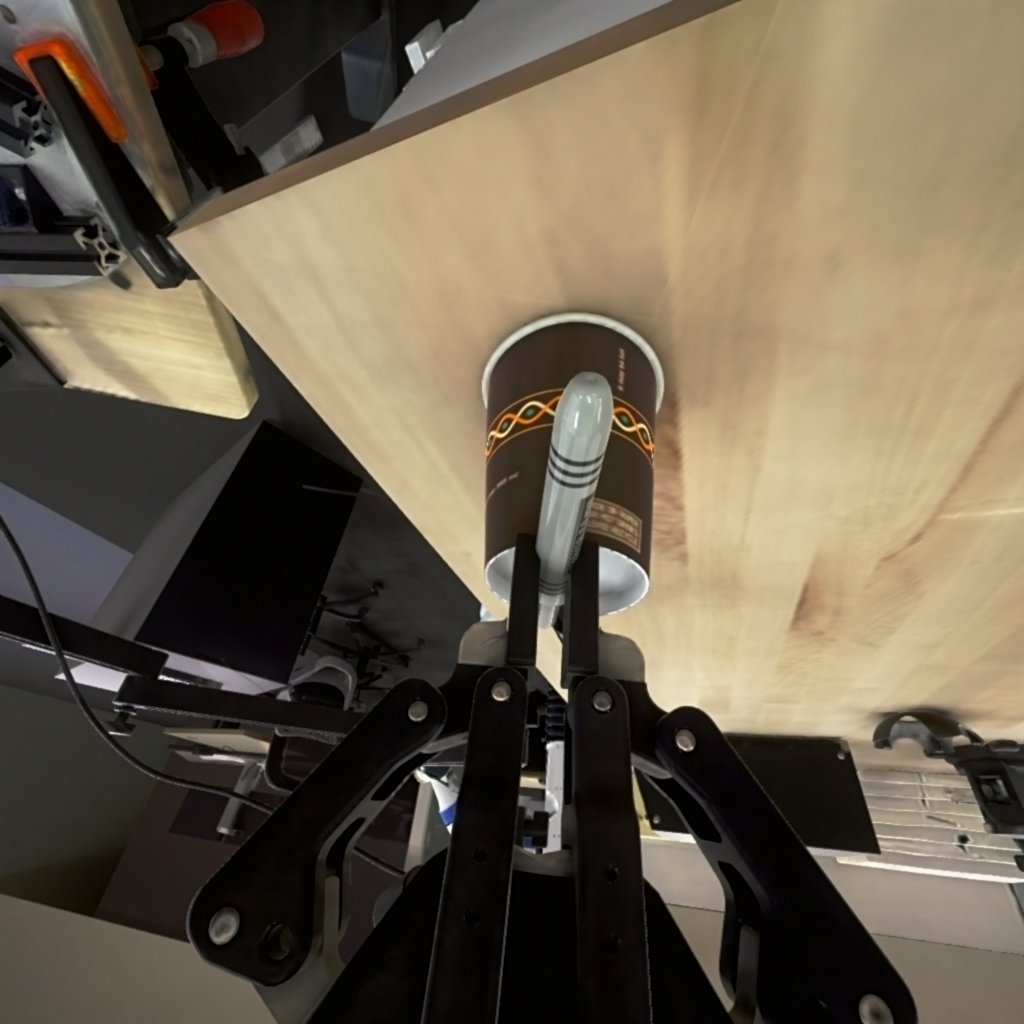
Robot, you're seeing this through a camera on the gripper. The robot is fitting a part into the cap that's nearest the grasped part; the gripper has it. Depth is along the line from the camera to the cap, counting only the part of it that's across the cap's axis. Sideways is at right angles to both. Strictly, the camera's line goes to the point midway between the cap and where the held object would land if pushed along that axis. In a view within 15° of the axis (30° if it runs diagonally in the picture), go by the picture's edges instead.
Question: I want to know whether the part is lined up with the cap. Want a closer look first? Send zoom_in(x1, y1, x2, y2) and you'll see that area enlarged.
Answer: zoom_in(470, 550, 600, 680)
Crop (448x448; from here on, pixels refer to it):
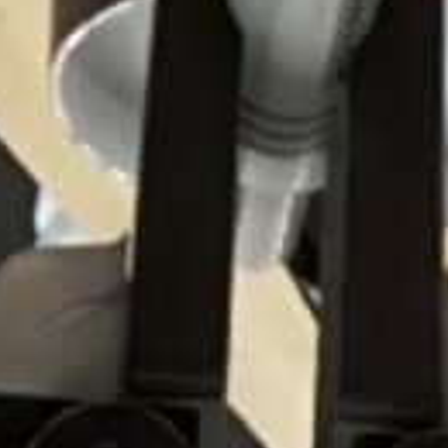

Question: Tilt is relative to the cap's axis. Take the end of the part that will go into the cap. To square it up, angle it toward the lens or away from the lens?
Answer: Toward the lens

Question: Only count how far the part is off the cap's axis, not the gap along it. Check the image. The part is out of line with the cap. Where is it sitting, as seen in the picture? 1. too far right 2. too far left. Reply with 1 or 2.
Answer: 2

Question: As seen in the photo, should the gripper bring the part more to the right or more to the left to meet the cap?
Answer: It should bring it more to the right.

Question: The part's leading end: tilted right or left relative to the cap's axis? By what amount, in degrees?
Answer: Left, 14 deg

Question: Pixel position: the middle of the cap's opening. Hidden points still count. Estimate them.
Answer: (331, 235)

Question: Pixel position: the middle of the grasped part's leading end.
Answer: (255, 232)

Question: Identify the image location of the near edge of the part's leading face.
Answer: (272, 269)

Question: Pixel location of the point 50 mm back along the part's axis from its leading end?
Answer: (297, 17)

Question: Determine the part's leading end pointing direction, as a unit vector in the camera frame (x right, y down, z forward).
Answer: [-0.01, 0.55, 0.84]

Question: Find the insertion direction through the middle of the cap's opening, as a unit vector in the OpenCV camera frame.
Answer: [0.29, 0.59, 0.75]

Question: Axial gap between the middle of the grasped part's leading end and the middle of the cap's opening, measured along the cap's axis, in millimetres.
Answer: 9.7 mm

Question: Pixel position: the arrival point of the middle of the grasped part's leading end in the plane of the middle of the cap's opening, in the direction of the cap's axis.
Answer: (275, 267)

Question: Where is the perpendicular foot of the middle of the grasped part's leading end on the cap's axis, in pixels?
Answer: (313, 198)
